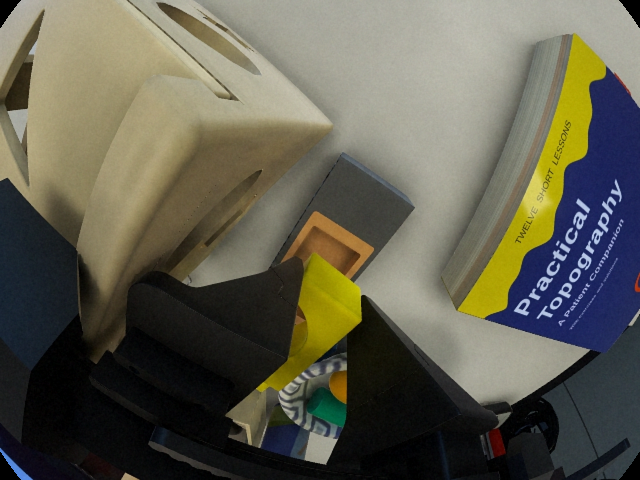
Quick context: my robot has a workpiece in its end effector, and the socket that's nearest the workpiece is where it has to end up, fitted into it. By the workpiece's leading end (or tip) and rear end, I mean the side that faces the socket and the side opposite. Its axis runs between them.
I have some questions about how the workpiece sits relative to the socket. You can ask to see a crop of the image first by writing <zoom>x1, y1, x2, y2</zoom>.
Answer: <zoom>230, 170, 430, 370</zoom>
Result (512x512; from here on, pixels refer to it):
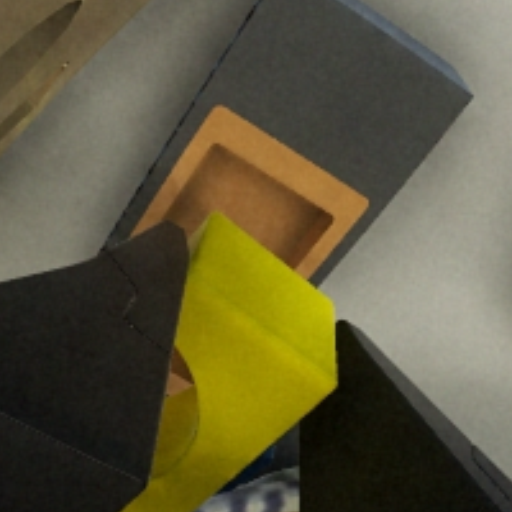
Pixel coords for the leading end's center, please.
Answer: [180, 358]
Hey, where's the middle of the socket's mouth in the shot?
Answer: [203, 277]
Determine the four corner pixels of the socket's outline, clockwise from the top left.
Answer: [213, 140], [336, 218], [196, 386], [91, 326]
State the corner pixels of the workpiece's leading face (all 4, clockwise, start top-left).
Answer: [214, 206], [335, 301], [153, 476], [46, 401]
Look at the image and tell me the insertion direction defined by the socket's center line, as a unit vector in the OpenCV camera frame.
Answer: [0.13, -0.41, 0.90]
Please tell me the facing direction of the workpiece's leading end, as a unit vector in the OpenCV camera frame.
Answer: [0.09, -0.28, 0.96]
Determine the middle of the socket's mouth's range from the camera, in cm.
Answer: 16.3 cm
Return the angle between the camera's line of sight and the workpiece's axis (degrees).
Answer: 33
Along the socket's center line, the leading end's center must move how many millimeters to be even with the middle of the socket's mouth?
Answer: 31 mm
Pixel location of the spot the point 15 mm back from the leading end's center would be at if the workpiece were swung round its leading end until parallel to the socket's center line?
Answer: [164, 408]
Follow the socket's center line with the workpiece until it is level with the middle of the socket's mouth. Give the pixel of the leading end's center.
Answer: [204, 277]
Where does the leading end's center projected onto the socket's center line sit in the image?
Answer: [179, 358]
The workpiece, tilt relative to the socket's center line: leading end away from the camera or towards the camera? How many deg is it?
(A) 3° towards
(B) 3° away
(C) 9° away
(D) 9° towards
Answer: C
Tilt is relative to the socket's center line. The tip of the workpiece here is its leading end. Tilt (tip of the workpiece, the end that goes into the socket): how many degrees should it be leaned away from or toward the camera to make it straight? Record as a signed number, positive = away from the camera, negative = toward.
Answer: -9°
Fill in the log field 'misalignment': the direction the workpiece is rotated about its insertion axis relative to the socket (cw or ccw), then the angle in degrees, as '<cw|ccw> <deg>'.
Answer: cw 6
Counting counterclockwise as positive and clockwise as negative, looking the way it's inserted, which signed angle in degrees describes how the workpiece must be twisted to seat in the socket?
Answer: 6°
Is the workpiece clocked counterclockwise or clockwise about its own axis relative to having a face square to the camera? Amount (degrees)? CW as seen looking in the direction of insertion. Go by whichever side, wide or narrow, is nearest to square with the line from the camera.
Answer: 23° clockwise
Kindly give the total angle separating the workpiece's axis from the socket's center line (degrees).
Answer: 9
